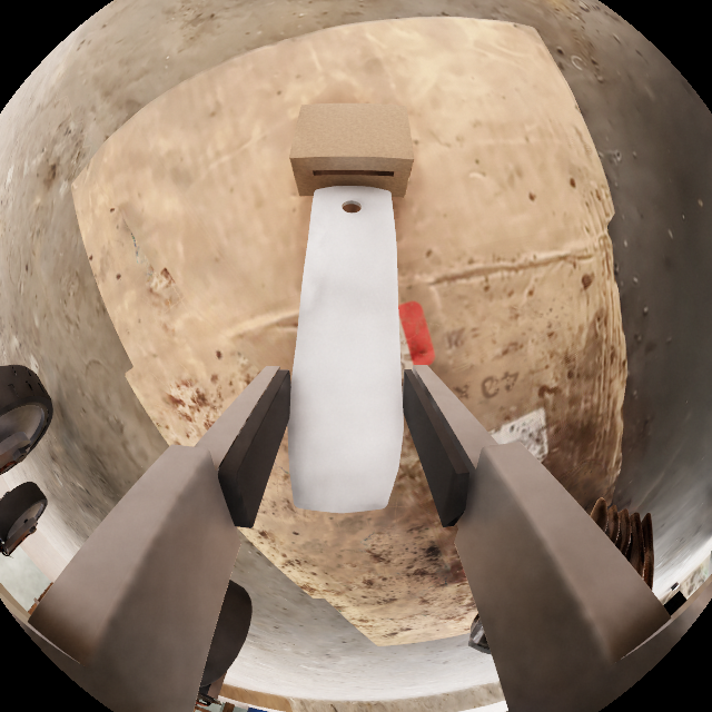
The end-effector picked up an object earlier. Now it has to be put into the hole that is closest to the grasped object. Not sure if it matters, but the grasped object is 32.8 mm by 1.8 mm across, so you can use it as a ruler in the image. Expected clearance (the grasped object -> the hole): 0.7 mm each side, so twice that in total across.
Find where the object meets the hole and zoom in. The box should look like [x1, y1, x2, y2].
[140, 100, 510, 470]
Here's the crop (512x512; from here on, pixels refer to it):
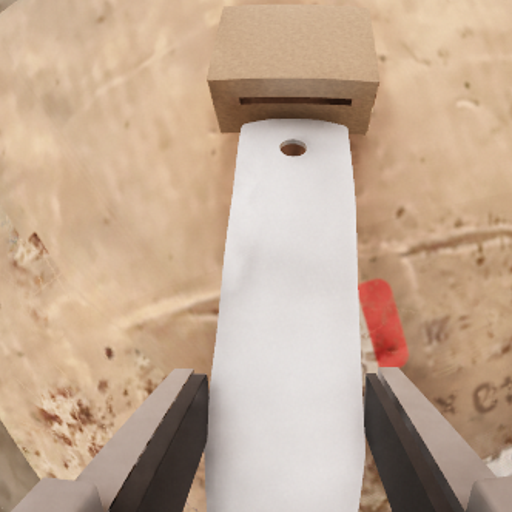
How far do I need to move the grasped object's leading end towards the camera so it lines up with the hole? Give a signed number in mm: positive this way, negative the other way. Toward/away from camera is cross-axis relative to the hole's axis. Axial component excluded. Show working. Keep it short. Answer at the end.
Leading end at [296, 120], hole at [295, 100]
Gap along the axis ≈ 2.9 mm
Pushed straight in, it lands at [296, 114]
Its miss has a component of 13.9 px further from the camera
Scale that way ≈ 2.05 px/mm
Offset = 13.9 / 2.05 = 6.8 mm
=> 6.8
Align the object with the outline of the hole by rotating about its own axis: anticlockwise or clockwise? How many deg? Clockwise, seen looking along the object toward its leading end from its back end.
anticlockwise, 1°
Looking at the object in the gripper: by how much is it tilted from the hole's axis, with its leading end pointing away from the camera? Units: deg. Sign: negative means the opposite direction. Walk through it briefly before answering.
If it were straight, the object would be seen about 49° from end-on
It's seen about 36° from end-on
Its back end leans 49 - 36 = 13° nearer to the camera, so its leading end points further from the camera
=> 13
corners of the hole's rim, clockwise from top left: [239, 97], [352, 99], [351, 105], [240, 104]
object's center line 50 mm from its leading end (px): [290, 243]
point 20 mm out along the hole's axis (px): [293, 150]
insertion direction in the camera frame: [0.02, -0.99, 0.14]
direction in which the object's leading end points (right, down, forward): [0.02, -0.93, 0.37]
